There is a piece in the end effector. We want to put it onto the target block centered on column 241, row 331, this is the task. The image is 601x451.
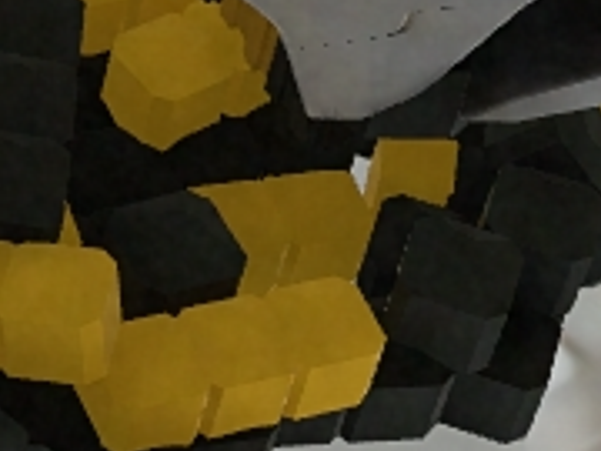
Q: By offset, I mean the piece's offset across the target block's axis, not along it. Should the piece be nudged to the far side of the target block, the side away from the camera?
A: No
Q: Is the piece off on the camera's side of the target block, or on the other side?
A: the other side
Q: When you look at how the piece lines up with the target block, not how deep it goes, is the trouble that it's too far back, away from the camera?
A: Yes
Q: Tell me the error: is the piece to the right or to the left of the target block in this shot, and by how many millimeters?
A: To the right, 5.1 millimeters
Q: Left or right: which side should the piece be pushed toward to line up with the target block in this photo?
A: left
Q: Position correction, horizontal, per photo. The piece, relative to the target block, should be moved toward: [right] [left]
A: Left
